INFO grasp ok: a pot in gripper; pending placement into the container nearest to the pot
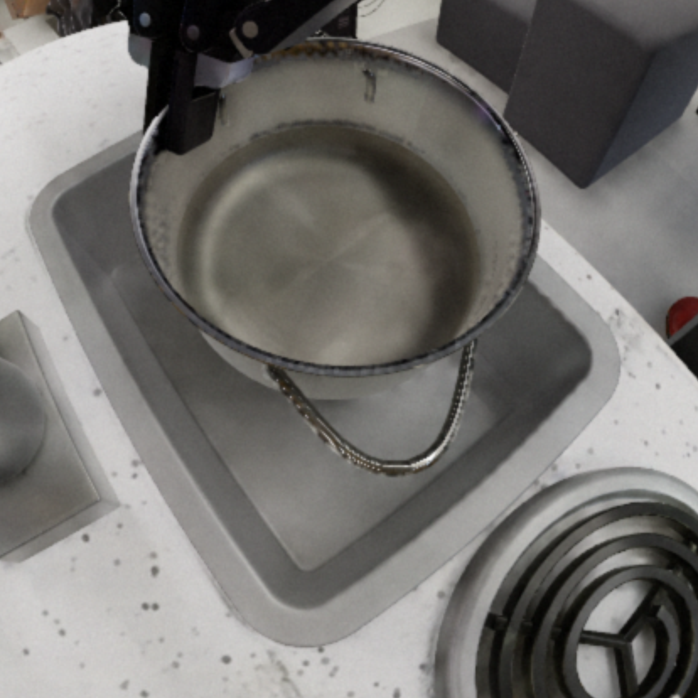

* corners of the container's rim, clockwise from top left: x=45, y=200, x=290, y=73, x=602, y=356, x=294, y=623
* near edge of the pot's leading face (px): x=331, y=385
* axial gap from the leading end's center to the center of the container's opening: 7 mm
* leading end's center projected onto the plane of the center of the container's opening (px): x=326, y=268
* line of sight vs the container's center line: 32°
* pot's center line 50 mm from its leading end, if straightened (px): x=329, y=176
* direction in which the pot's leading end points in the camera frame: [0.02, 0.44, 0.90]
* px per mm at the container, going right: 2.4

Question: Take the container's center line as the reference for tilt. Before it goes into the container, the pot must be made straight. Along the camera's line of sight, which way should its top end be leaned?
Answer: Away from the camera

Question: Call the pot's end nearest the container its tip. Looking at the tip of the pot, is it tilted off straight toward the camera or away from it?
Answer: Away

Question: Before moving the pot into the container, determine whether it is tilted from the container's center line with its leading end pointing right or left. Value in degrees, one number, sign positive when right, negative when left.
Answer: -2

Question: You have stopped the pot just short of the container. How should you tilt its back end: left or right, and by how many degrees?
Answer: Left, 2°
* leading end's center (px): x=327, y=259
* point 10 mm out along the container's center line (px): x=291, y=256
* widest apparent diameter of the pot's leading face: 251 px
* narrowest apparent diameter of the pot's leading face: 222 px
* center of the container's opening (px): x=292, y=269
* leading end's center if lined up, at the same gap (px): x=292, y=260

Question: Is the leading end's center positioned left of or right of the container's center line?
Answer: right
